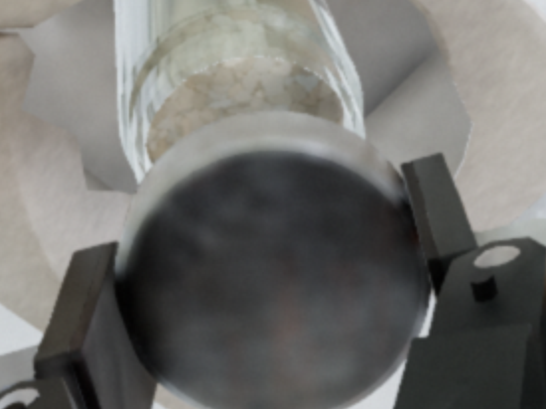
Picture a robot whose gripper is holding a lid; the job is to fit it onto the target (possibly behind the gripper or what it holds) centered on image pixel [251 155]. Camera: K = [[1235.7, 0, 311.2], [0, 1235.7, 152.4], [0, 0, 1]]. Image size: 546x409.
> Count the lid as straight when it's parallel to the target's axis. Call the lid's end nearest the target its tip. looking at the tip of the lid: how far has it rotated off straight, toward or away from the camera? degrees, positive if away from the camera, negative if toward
+10°

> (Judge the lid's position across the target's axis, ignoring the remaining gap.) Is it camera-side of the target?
No.

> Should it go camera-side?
Yes.

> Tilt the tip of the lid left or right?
Left

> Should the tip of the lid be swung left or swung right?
It should be swung left.
